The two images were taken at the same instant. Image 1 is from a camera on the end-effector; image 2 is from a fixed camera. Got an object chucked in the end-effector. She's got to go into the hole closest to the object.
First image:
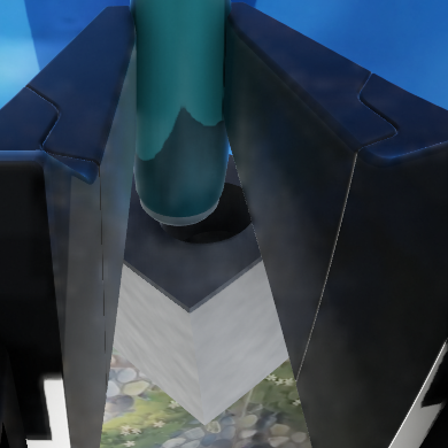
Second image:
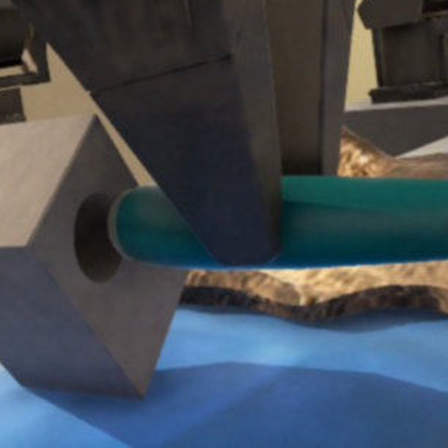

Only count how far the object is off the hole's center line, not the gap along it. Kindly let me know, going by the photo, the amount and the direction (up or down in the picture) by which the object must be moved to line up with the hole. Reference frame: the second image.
Down, 2.3 mm

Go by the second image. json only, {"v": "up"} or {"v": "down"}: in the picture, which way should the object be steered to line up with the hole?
{"v": "down"}

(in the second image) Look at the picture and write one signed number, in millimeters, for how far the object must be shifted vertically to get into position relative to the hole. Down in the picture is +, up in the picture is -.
+2.3 mm

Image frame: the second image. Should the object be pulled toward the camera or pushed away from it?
pulled

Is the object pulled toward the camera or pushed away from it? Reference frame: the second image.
pushed

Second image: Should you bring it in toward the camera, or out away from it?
In toward the camera

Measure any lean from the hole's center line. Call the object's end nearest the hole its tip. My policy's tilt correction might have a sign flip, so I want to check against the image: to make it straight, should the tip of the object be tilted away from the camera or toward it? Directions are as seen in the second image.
The tip should be tilted toward the camera.

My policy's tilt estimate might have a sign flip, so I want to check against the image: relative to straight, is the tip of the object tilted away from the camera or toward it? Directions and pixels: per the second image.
The tip is tilted away from the camera.

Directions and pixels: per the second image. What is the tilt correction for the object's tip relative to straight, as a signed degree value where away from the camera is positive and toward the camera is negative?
-7°
